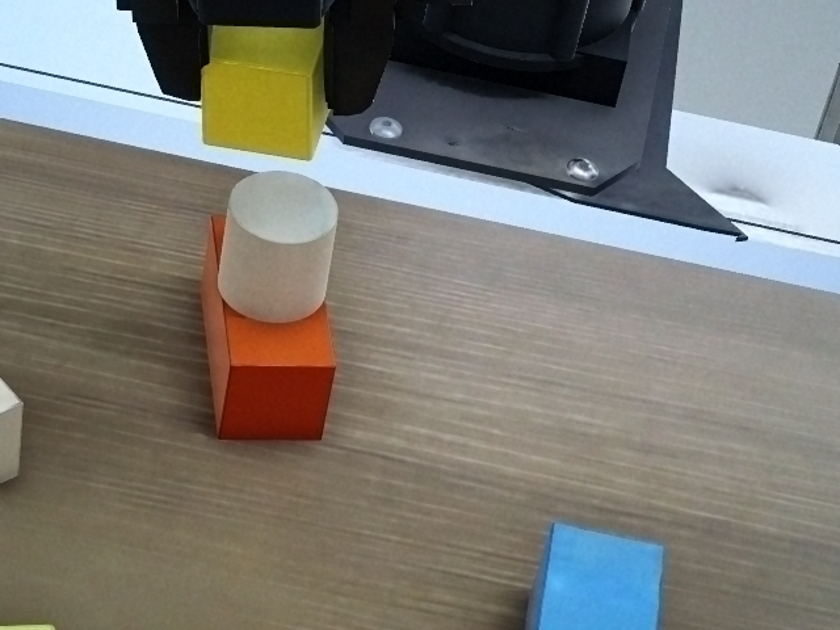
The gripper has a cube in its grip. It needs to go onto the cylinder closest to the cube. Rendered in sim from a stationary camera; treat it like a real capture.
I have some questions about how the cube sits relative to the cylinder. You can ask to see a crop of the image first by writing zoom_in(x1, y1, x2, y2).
zoom_in(60, 0, 440, 380)
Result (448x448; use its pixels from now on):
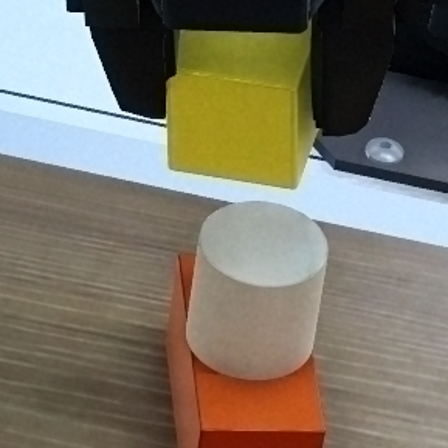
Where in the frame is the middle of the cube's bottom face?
x=247, y=139
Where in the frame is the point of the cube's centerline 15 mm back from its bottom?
x=247, y=87
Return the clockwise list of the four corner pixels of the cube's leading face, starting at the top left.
x=199, y=88, x=326, y=108, x=297, y=192, x=166, y=171
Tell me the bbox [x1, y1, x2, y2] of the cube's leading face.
[166, 88, 326, 192]
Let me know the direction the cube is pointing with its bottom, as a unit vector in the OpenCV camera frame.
[-0.04, 0.71, 0.70]
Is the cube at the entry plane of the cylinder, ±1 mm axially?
No
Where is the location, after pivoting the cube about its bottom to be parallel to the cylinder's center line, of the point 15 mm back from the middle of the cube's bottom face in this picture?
x=255, y=86
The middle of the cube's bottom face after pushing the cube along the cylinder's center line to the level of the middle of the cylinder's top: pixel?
x=234, y=229
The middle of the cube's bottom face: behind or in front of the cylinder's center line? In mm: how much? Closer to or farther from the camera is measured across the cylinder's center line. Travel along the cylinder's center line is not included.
2.6 mm behind
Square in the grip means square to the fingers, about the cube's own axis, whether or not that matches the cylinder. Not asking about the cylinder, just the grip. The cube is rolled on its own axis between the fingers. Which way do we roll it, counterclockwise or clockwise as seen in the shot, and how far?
Counterclockwise, 10.9°
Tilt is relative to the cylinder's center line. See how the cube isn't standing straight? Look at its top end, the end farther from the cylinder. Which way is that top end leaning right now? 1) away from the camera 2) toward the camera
2
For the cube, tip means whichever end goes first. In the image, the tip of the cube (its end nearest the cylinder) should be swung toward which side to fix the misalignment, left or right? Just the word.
left
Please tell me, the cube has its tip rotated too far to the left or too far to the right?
Too far to the right.
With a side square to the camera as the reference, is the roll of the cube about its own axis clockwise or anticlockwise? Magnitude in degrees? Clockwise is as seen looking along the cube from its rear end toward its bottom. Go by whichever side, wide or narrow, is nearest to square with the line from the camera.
14.0° clockwise
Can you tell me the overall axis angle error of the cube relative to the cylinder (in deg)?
7.0
